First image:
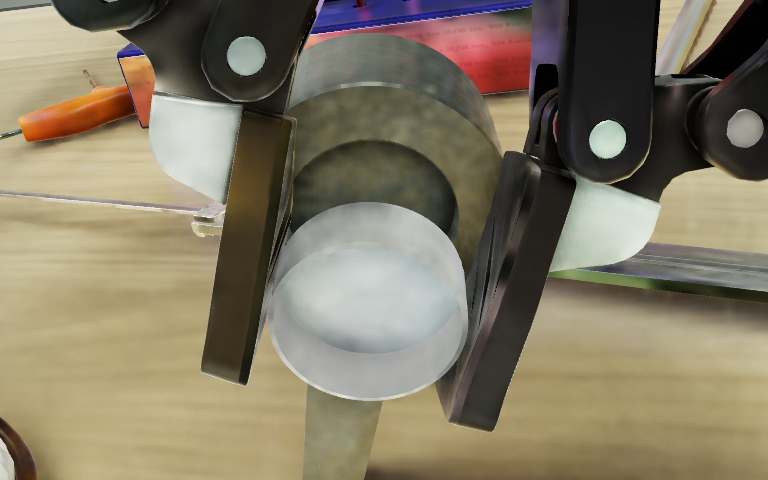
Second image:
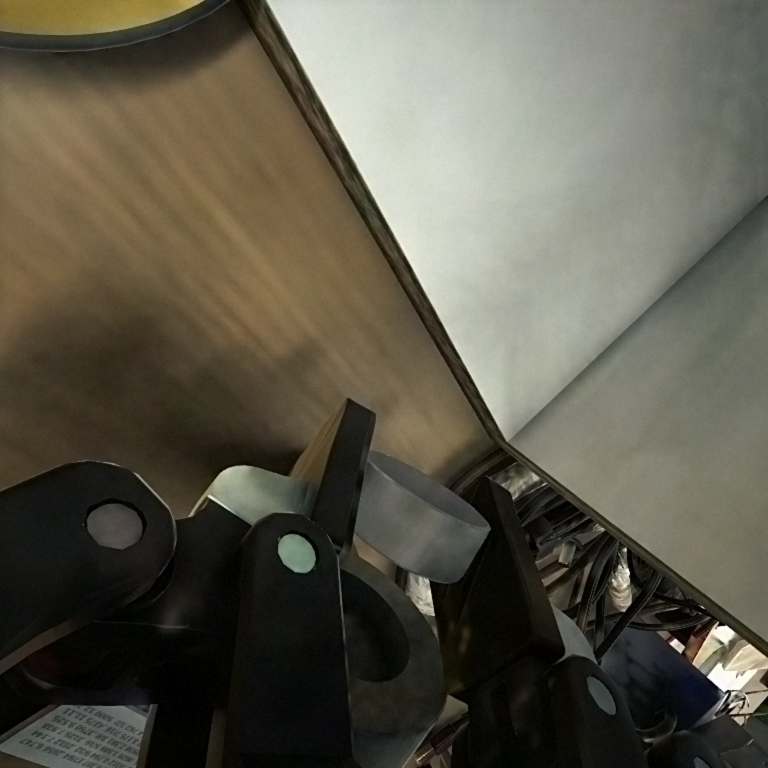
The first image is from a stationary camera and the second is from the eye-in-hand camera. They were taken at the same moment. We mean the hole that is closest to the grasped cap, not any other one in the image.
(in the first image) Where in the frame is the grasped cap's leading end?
(370, 278)

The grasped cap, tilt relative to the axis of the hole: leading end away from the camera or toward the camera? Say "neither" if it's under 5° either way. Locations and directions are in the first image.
Toward

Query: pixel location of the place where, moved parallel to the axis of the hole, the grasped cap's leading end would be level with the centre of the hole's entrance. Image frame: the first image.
(369, 223)

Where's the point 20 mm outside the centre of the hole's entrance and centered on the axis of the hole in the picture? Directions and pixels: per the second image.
(399, 533)

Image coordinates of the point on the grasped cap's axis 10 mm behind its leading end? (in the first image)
(368, 319)

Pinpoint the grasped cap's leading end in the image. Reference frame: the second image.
(395, 538)

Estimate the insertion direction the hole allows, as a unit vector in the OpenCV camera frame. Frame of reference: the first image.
[-0.02, -0.45, 0.89]

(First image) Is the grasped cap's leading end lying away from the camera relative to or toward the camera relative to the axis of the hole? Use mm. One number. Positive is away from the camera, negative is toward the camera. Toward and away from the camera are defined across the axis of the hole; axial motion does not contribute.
0.2

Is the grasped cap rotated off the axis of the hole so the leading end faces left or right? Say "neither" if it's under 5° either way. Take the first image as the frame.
neither

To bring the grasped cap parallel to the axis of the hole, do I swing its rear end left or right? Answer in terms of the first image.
Right

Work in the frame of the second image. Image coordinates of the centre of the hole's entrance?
(346, 615)

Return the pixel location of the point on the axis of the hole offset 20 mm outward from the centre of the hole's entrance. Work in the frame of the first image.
(371, 281)

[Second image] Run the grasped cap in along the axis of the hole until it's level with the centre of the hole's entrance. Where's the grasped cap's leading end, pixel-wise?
(346, 614)

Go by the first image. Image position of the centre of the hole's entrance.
(370, 222)

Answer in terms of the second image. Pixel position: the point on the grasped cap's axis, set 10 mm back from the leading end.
(422, 493)
